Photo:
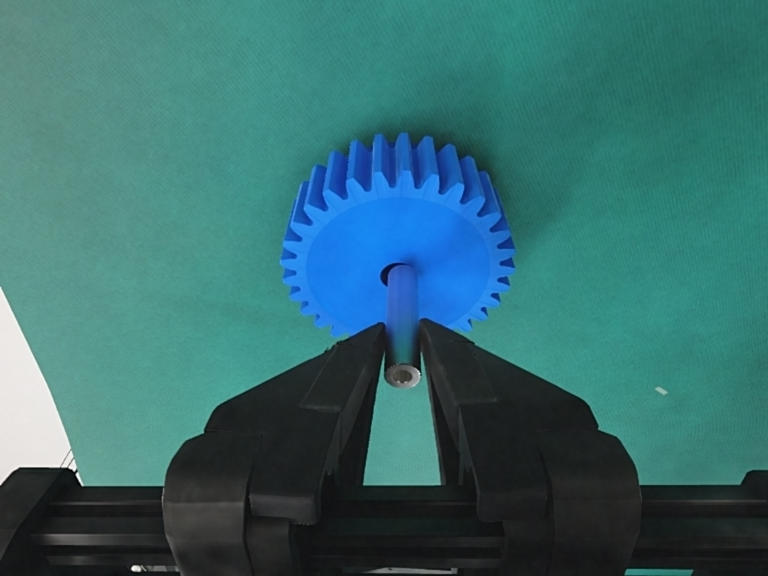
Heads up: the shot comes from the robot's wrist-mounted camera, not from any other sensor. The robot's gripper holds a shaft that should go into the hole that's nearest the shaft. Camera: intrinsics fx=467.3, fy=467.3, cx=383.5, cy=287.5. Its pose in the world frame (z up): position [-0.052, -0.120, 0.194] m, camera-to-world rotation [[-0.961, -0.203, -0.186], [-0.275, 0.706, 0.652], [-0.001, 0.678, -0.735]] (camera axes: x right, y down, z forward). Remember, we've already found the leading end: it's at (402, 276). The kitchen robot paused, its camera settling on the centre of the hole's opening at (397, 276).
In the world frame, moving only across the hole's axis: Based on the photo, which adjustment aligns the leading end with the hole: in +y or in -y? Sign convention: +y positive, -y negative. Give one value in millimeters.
4
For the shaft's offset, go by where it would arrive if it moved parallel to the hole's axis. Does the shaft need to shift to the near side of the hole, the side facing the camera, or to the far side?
far
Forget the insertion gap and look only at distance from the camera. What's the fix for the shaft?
Move it away from the camera.
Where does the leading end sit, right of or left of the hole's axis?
right
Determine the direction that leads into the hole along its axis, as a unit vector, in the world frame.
[0.00, 0.00, -1.00]
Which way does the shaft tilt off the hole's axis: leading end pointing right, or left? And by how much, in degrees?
right, 2°
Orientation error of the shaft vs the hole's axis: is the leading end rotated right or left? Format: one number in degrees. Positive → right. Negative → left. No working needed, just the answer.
2
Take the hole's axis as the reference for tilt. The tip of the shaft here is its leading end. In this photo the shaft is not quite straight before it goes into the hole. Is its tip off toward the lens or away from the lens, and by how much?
Away from the lens, 5°
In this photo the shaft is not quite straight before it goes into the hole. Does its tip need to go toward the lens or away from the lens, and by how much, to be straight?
Toward the lens, 5°
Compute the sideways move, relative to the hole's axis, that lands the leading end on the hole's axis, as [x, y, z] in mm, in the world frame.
[0.8, 4.0, 0.0]
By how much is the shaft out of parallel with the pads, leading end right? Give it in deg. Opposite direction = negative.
0
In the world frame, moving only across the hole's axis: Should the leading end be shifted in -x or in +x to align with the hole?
+x
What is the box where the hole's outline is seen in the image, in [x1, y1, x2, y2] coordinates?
[381, 263, 414, 288]
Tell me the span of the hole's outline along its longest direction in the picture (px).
33 px
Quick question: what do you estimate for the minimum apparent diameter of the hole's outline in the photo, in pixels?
25 px
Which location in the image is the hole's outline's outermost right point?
(414, 275)
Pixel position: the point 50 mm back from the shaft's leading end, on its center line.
(402, 368)
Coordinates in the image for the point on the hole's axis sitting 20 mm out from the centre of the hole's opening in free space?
(398, 310)
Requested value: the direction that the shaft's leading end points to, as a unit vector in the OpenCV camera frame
[0.03, -0.62, 0.79]
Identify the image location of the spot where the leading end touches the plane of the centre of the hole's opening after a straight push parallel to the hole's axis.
(402, 269)
